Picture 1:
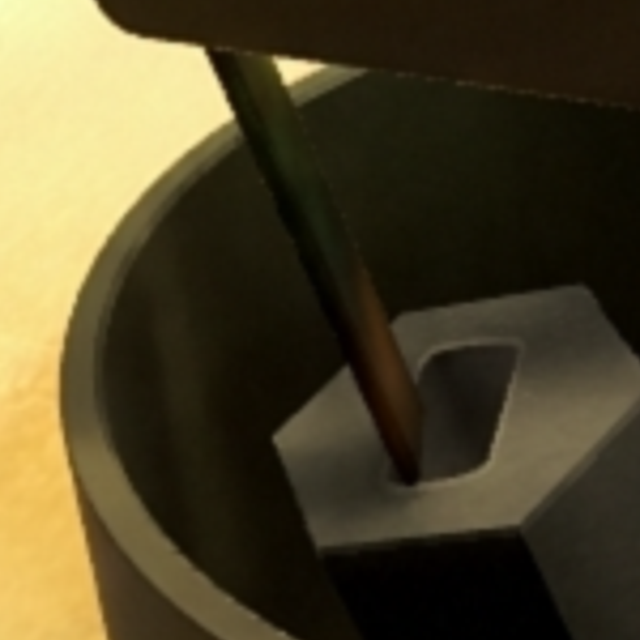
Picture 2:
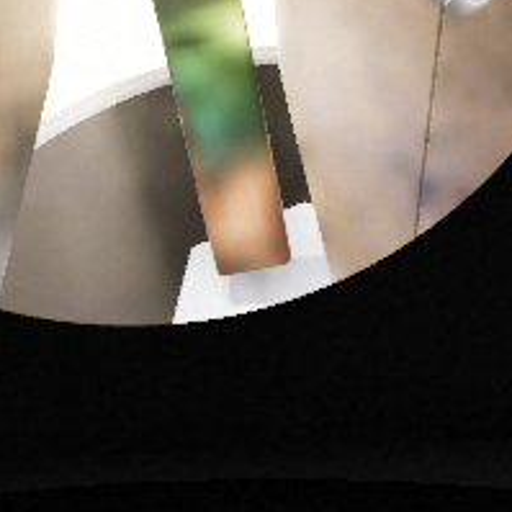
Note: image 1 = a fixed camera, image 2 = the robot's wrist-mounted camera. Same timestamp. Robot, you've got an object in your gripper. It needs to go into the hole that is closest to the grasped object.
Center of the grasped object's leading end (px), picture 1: (416, 450)
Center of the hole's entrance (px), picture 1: (454, 410)
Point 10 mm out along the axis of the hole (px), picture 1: (398, 295)
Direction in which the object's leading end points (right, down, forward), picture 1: [0.38, 0.77, 0.51]
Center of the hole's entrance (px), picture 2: (293, 279)
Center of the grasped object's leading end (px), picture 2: (255, 269)
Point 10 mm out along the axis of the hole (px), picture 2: (279, 200)
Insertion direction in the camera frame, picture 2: [0.12, 0.89, 0.45]
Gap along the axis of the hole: 0 mm
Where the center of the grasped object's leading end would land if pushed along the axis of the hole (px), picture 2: (256, 272)
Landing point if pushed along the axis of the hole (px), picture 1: (418, 455)
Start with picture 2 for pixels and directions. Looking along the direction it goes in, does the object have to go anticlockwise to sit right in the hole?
No
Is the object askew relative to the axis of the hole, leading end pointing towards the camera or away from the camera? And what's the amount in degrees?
Away, 3°
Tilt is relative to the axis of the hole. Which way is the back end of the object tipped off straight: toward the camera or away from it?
The back end is tipped toward the camera.
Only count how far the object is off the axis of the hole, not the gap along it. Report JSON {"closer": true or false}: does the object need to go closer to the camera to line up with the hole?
{"closer": true}
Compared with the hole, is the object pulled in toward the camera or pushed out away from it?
Pushed out
